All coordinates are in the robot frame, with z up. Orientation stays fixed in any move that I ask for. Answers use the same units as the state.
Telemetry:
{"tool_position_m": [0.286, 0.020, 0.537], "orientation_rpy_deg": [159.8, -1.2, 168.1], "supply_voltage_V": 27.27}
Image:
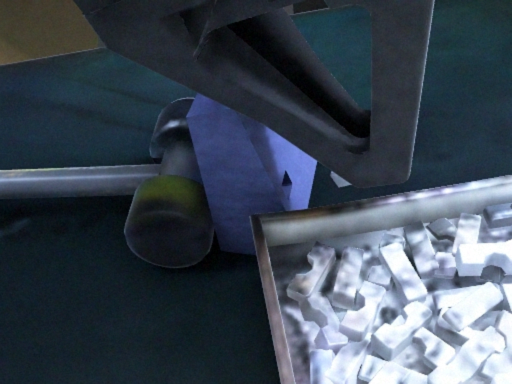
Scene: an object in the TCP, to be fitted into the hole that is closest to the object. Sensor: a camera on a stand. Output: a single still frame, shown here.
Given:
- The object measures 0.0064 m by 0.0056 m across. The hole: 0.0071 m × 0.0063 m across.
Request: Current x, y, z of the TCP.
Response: [0.286, 0.020, 0.537]
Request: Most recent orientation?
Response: [159.8, -1.2, 168.1]
